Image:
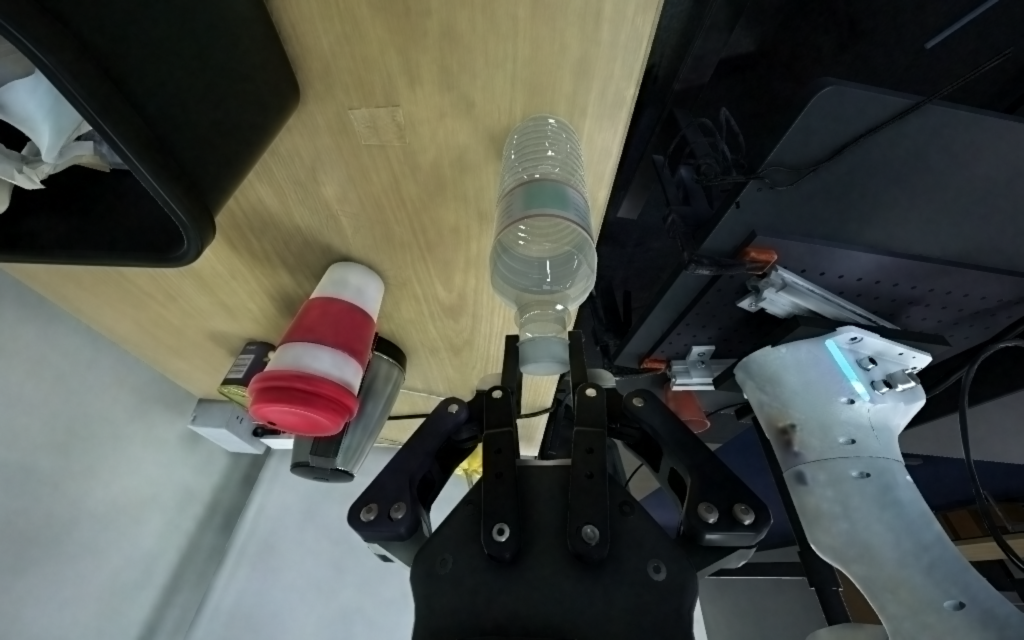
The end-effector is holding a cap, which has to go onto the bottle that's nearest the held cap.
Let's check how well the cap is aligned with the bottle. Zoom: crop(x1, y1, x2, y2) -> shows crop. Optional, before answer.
crop(490, 280, 590, 380)
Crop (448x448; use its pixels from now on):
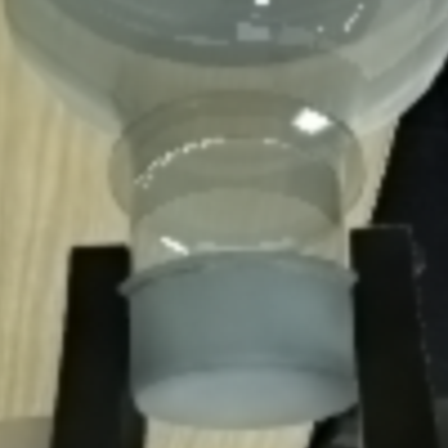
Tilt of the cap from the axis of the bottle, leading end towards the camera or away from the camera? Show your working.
If it were straight, the cap would be seen about 57° from end-on
It's seen about 70° from end-on
Its rear end leans 70 - 57 = 13° away from the camera, so its leading end points towards the camera
Answer: Towards
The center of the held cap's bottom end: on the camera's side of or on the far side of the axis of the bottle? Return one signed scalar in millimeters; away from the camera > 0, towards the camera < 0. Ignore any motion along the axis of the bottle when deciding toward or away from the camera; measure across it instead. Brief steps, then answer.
Leading end at (240, 296), bottle at (236, 204)
Gap along the axis ≈ 11.0 mm
Pushed straight on, it lands at (240, 219)
Its miss has a component of 15.6 px away from the camera
Scale that way ≈ 5.01 px/mm
Offset = 15.6 / 5.01 = 3.1 mm
Answer: 3.1
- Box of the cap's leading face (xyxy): [113, 248, 368, 338]
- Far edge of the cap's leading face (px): (239, 338)
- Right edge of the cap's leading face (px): (369, 292)
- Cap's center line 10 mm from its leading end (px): (244, 380)
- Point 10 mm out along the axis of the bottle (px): (236, 274)
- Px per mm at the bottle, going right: 8.5
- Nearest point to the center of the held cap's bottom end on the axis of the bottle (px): (236, 281)
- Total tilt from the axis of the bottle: 13°
